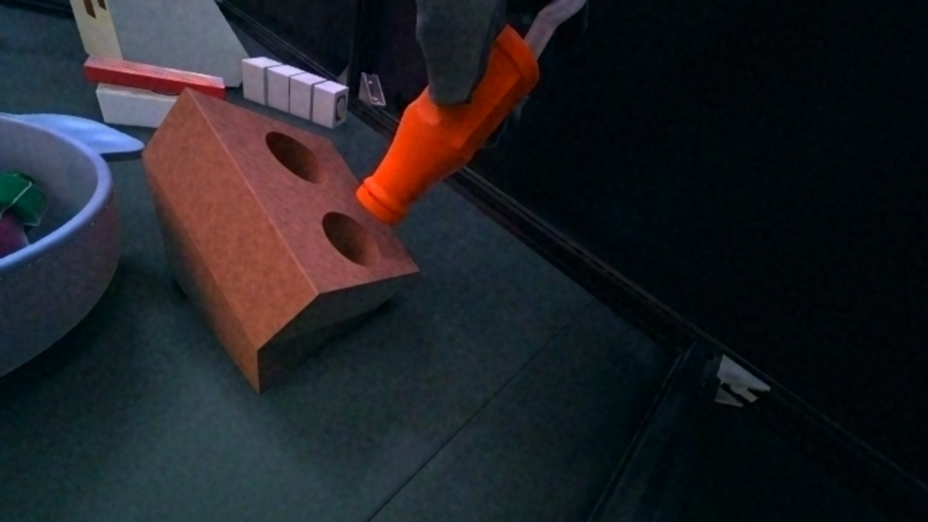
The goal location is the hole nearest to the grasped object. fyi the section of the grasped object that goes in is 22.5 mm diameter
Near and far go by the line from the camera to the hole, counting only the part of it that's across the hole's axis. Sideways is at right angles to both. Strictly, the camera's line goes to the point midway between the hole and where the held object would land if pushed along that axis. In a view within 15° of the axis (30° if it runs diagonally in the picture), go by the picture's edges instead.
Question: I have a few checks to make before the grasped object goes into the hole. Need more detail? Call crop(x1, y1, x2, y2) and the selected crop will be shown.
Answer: crop(240, 10, 600, 370)
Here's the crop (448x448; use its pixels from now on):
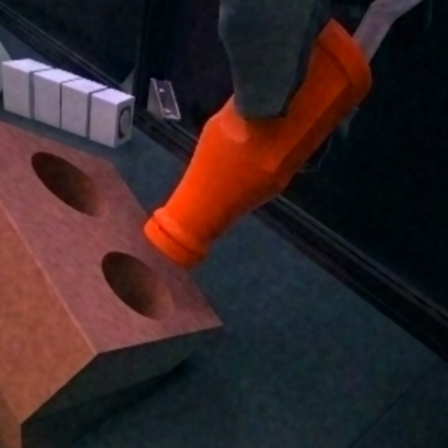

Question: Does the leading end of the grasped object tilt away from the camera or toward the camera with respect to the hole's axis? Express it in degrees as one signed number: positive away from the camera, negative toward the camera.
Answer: -9

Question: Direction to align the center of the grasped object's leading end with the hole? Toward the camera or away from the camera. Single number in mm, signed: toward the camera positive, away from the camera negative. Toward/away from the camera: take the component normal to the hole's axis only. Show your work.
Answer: Leading end at (169, 249), hole at (139, 285)
Gap along the axis ≈ 16.9 mm
Pushed straight in, it lands at (135, 282)
Its miss has a component of 1.1 px toward the camera
Scale that way ≈ 1.52 px/mm
Offset = 1.1 / 1.52 = 0.7 mm
Final answer: -0.7

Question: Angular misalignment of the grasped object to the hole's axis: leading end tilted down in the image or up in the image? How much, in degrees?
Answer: down, 6°

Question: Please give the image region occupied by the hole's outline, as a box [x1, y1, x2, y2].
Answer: [101, 251, 173, 320]

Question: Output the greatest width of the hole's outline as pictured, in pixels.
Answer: 90 px

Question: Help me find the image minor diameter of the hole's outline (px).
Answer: 43 px

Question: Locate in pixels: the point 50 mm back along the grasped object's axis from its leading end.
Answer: (276, 121)

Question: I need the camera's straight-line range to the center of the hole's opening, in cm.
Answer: 14.6 cm

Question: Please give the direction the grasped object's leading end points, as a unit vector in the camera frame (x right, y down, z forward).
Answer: [-0.67, 0.71, 0.19]
